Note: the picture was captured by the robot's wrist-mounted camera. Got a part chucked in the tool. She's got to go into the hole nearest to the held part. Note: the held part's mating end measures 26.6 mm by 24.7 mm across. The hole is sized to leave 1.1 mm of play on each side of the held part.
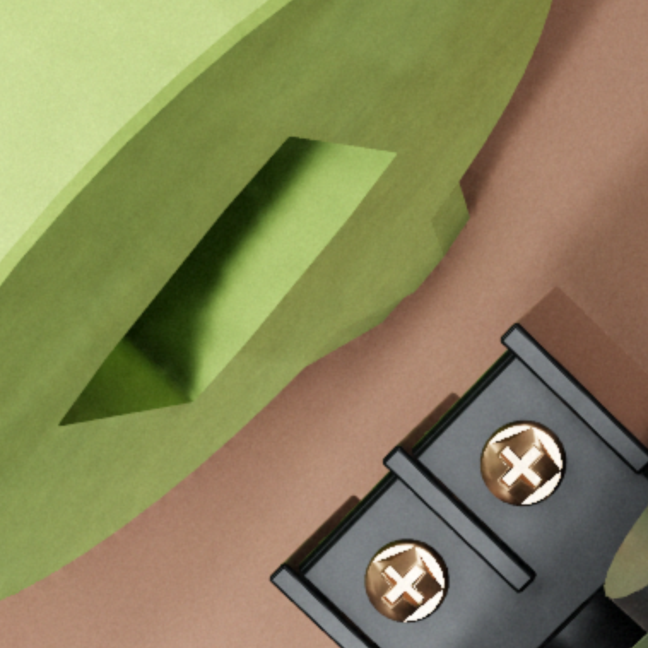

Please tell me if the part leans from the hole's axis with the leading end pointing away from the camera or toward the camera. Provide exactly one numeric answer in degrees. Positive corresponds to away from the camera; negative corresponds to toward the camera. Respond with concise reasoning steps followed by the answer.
If it were straight, the part would be seen about 80° from end-on
It's seen about 90° from end-on
Its back end leans 90 - 80 = 10° away from the camera, so its leading end points toward the camera
So: -10
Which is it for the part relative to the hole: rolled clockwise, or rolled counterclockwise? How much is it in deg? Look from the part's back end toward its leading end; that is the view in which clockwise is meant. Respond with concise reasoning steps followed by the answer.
Across its leading end, its midline runs from (305, 541) to (537, 300)
Matched to the hole, that would run from (305, 540) to (537, 301)
So it's rolled about 0°
So: 0°
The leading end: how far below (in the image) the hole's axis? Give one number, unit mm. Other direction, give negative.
-1.7
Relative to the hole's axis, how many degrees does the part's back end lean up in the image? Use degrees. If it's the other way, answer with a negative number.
-1
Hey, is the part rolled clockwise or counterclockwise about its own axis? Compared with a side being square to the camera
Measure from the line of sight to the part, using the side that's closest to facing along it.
counterclockwise
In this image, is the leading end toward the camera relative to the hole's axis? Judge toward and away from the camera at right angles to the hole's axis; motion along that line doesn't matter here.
yes
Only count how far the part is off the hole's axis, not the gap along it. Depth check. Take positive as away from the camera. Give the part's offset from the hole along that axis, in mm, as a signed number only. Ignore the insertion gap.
-5.2
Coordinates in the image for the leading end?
(419, 423)
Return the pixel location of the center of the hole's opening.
(236, 282)
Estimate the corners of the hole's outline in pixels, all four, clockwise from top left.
(284, 135), (401, 153), (198, 401), (50, 428)
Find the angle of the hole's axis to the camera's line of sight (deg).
74
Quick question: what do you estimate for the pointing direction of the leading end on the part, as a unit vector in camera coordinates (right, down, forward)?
[-0.72, -0.69, -0.08]
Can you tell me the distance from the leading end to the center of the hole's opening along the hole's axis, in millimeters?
19.5
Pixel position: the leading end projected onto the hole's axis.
(412, 446)
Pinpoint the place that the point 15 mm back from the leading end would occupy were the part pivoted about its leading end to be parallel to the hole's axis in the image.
(561, 556)
